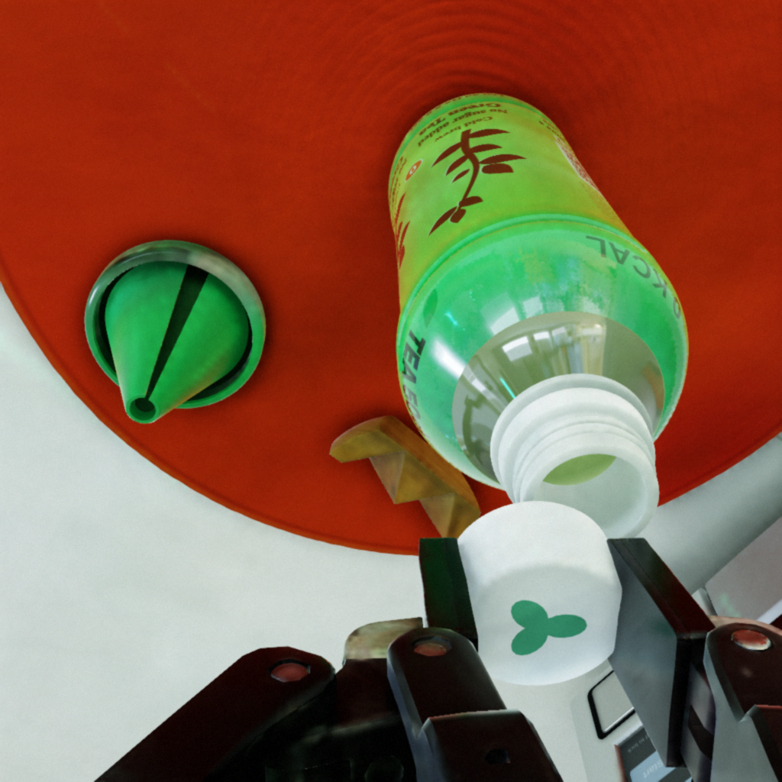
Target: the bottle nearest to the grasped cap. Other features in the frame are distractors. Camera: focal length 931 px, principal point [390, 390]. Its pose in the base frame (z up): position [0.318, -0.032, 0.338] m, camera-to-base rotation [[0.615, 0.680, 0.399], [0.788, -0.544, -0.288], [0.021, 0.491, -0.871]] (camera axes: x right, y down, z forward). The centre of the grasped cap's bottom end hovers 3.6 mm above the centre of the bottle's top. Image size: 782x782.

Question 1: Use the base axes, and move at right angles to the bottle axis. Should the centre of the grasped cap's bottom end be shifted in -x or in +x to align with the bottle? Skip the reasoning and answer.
-x
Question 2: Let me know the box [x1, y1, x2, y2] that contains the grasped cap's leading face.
[446, 498, 610, 623]
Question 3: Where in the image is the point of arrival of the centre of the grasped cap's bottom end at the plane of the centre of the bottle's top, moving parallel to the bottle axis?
[525, 551]
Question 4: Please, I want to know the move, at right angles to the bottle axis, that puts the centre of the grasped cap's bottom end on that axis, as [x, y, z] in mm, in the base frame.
[-1.9, 15.8, 0.0]
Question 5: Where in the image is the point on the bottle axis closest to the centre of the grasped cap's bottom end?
[595, 514]
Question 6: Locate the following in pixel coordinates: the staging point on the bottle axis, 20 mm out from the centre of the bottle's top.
[616, 574]
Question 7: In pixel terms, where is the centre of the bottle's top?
[590, 502]
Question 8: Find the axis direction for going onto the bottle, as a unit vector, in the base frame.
[0.00, 0.00, -1.00]
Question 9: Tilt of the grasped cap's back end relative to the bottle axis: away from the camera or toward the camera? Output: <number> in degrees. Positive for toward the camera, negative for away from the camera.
-1
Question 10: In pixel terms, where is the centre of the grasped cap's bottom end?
[528, 563]
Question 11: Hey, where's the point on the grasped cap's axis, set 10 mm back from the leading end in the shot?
[536, 601]
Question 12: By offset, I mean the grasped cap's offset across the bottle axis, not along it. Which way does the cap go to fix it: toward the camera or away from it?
Toward the camera, 7.3 mm.
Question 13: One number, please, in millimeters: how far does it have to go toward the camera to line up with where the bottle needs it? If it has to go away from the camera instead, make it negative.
+7.3 mm
